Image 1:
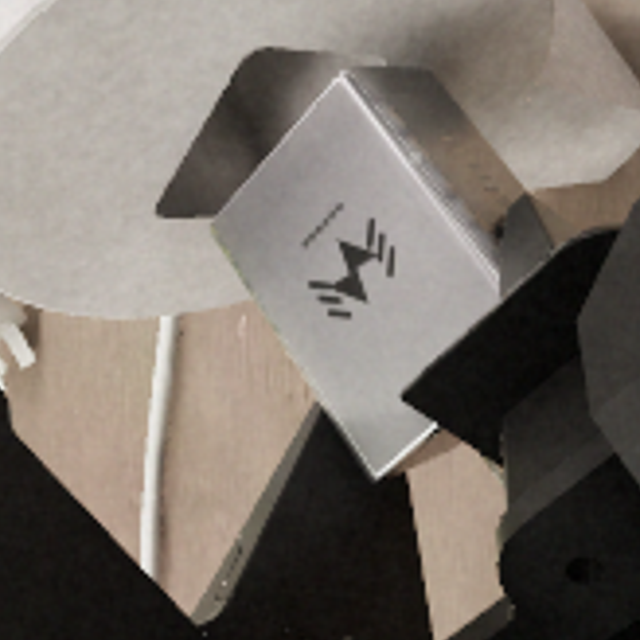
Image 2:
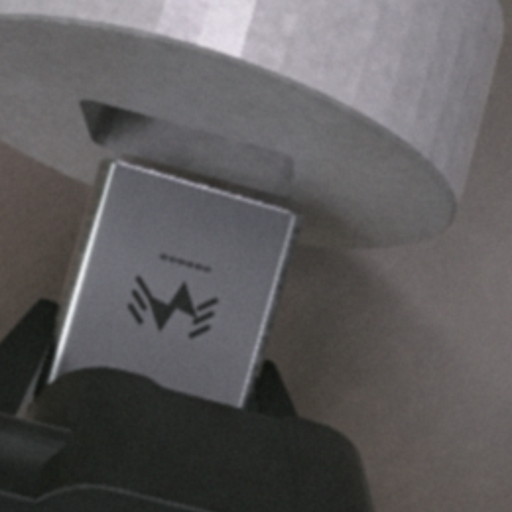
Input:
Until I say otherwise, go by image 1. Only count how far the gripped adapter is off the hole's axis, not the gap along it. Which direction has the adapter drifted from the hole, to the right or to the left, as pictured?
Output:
It has drifted to the right.

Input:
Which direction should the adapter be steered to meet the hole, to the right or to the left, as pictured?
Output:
It should be steered to the left.

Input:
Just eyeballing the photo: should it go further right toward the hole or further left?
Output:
It should go further left.

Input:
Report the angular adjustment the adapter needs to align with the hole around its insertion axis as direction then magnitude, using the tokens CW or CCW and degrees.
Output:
CCW 11.9

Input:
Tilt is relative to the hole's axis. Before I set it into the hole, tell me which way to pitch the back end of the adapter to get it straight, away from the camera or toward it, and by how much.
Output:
Toward the camera by 9.7°

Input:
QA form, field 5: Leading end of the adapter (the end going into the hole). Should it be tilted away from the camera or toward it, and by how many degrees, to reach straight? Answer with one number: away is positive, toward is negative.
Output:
9.7°

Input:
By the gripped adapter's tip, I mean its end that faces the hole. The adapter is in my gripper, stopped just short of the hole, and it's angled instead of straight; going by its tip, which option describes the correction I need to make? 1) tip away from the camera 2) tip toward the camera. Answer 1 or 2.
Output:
1

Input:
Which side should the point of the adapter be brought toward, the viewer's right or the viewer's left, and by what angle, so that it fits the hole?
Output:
The viewer's right, 10.0°

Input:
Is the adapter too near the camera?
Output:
No

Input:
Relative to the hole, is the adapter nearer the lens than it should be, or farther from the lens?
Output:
Farther

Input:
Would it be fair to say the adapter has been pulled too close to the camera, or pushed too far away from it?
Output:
pushed
